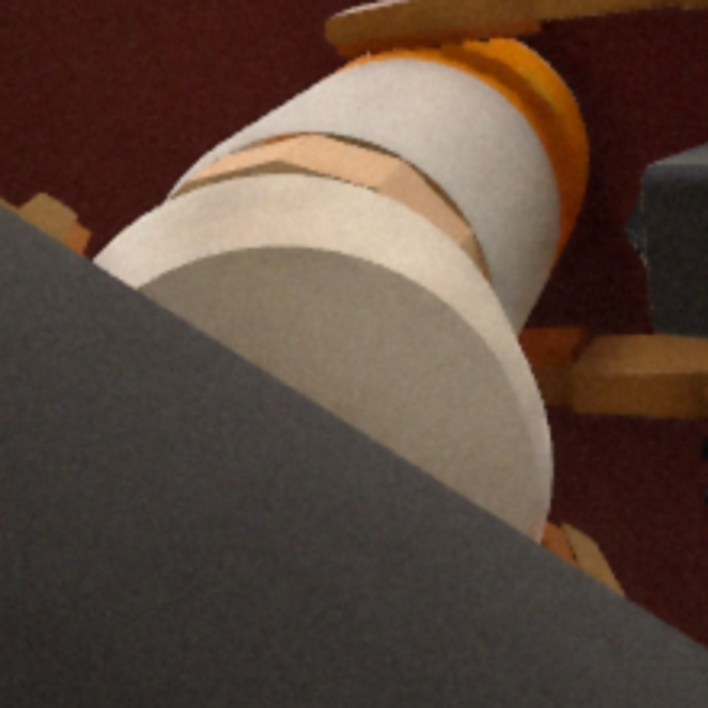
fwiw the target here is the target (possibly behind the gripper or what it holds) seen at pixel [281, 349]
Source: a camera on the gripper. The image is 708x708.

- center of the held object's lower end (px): x=280, y=413
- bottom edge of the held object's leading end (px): x=275, y=632
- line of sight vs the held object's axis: 19°
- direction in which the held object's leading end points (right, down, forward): [0.06, -0.33, 0.94]
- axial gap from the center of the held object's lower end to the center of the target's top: 33.6 mm
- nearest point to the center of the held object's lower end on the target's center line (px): x=199, y=438
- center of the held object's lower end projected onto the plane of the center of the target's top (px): x=352, y=326
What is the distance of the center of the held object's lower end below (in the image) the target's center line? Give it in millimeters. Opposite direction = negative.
-3.9
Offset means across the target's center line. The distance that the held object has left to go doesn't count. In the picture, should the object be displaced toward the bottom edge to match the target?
Yes
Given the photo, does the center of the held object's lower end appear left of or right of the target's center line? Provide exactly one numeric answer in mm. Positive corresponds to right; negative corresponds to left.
9.0
